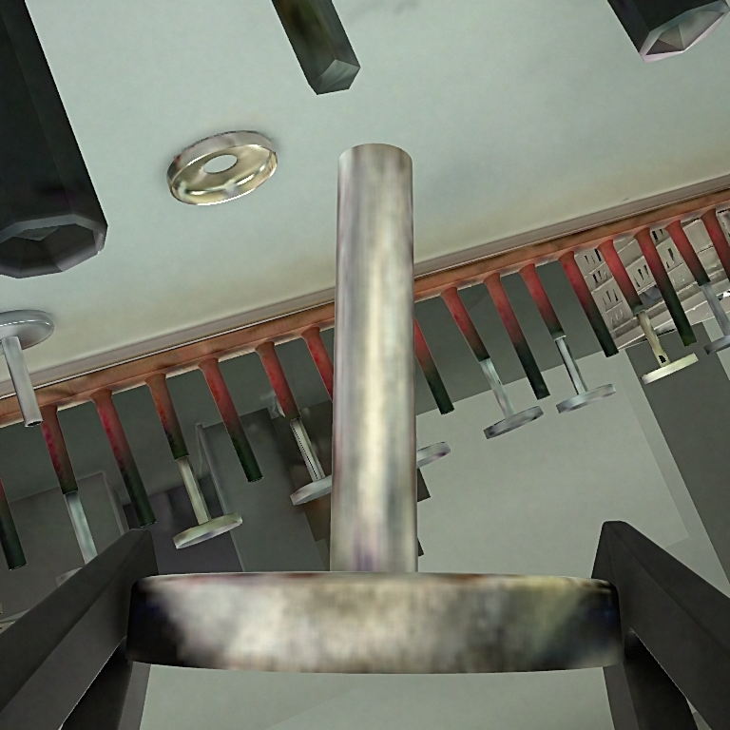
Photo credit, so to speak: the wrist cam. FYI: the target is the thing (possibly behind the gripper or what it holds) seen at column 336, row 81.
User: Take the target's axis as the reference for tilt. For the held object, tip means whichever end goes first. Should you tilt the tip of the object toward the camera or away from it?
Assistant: toward

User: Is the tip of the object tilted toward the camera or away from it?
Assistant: away

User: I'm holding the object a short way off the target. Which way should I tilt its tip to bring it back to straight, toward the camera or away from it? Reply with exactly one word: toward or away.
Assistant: toward

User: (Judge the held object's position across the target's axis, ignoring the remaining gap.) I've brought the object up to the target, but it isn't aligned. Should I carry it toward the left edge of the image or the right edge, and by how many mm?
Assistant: The left edge, 0.7 mm

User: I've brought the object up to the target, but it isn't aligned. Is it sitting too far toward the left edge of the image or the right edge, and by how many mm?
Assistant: The right edge, 0.7 mm

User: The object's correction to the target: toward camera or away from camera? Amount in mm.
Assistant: Toward camera, 6.6 mm.

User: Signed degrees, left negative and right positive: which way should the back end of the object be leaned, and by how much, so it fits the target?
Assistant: +19°

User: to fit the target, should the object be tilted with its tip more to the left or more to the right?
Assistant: left

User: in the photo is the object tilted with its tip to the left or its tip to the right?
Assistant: right
